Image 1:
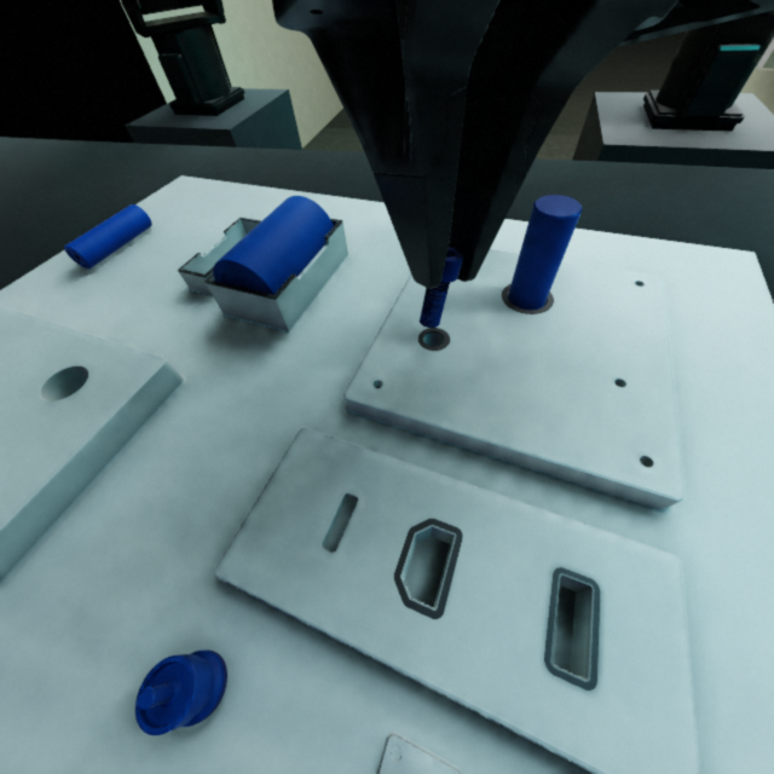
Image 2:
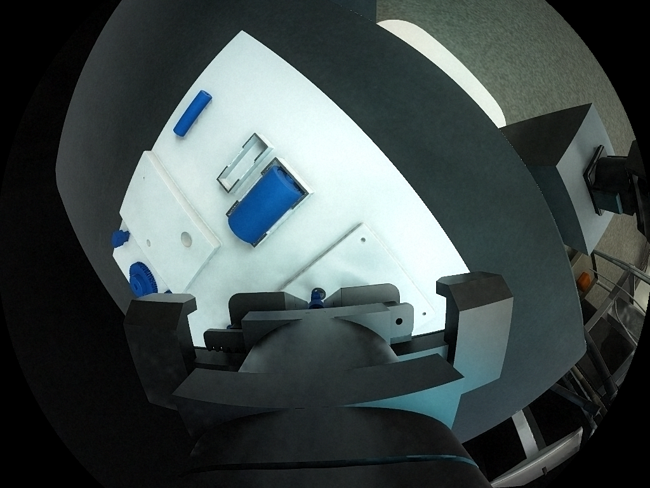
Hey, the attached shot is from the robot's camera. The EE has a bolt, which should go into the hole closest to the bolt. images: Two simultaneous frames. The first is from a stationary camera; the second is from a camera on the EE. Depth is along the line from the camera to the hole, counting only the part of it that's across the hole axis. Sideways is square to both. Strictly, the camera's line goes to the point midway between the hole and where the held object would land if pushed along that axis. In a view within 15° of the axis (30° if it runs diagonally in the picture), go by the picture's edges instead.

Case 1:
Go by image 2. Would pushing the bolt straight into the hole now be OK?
Not yet. Swing the bolt's back end 10.4 deg to the left and 9.2 deg further from the camera, pivoting on its leading end. Move the bolt 2 mm to the right and 2 mm further from the camera. Then guide it straight in.
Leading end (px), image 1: (429, 322)
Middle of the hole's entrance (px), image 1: (434, 338)
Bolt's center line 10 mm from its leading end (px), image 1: (434, 300)
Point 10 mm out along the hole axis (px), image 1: (435, 320)
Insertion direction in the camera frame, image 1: [0.06, 0.59, 0.81]
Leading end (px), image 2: (315, 295)
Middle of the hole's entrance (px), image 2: (318, 294)
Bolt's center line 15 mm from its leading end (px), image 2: (316, 303)
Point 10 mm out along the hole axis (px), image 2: (316, 299)
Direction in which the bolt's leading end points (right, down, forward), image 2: [-0.05, -0.21, 0.98]
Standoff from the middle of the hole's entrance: 7 mm
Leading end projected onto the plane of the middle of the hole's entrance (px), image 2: (317, 291)
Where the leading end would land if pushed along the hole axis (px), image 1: (428, 335)
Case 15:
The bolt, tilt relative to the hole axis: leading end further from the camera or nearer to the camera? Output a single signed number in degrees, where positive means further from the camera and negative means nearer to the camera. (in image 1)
-11.2
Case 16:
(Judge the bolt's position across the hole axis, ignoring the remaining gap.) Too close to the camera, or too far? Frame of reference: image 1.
Too far.
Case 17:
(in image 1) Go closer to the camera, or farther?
Closer.
